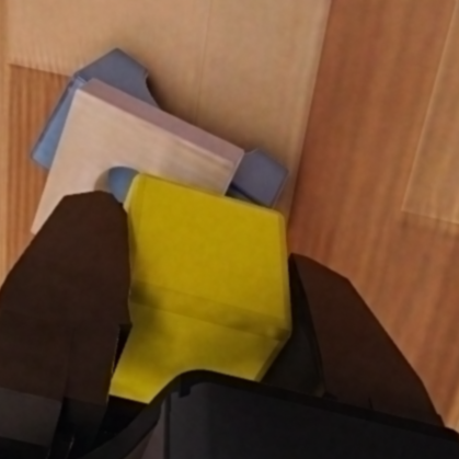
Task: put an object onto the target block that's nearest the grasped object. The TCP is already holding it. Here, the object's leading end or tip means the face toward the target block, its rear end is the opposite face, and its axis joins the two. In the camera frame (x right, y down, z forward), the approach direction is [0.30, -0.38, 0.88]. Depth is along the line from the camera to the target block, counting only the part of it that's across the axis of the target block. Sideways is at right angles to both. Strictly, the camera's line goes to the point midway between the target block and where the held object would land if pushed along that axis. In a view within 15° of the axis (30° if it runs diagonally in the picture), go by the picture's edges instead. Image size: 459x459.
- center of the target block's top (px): (125, 201)
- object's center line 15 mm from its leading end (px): (156, 354)
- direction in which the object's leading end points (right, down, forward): [0.05, -0.63, 0.77]
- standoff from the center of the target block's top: 34 mm
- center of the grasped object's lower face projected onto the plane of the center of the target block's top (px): (207, 223)
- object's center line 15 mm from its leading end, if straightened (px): (136, 335)

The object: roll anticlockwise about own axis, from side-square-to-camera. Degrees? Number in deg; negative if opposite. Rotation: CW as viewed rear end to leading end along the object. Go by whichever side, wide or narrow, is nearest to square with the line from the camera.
-14

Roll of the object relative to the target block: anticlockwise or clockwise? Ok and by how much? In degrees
0°

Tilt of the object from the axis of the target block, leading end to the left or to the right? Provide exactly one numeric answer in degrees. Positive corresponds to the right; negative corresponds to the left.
-21

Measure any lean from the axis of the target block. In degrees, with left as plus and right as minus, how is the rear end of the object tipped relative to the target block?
-21°

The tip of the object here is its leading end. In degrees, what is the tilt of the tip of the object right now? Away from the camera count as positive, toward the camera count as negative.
-6°

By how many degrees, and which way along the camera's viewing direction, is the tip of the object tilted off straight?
6° toward the camera
